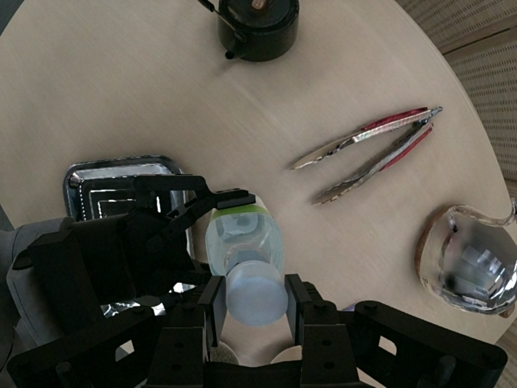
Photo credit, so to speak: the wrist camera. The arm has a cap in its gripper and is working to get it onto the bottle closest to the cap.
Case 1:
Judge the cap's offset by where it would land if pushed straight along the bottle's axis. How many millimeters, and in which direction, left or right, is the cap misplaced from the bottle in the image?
4 mm, right

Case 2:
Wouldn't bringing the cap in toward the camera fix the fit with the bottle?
No

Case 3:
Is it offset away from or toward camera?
Toward
